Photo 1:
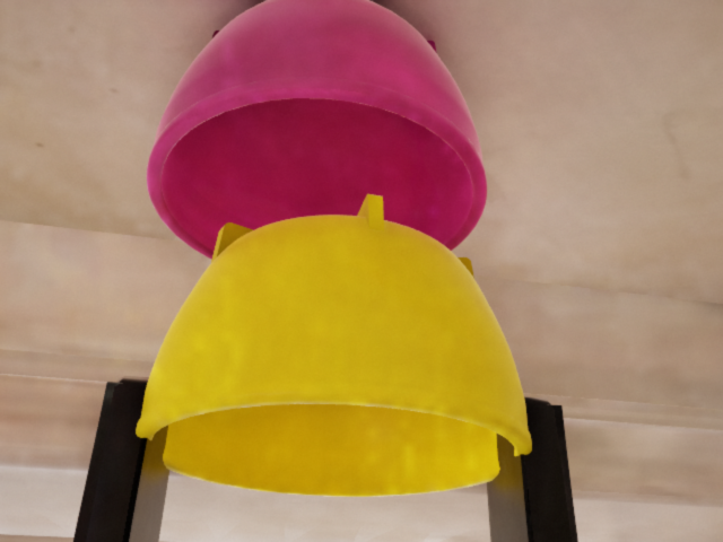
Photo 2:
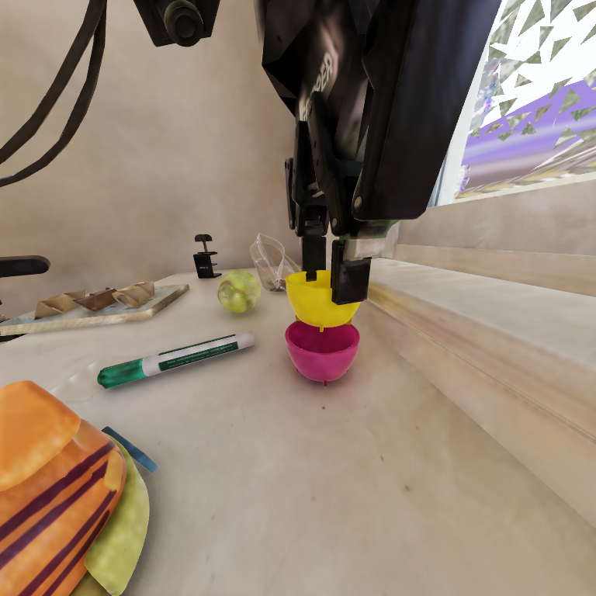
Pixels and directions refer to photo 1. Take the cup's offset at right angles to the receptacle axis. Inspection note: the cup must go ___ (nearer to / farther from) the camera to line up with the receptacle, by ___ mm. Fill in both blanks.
Nearer to, 4 mm
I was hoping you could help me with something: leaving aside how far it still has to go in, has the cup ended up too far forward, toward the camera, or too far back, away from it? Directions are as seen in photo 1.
back
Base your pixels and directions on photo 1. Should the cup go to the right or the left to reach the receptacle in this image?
The left
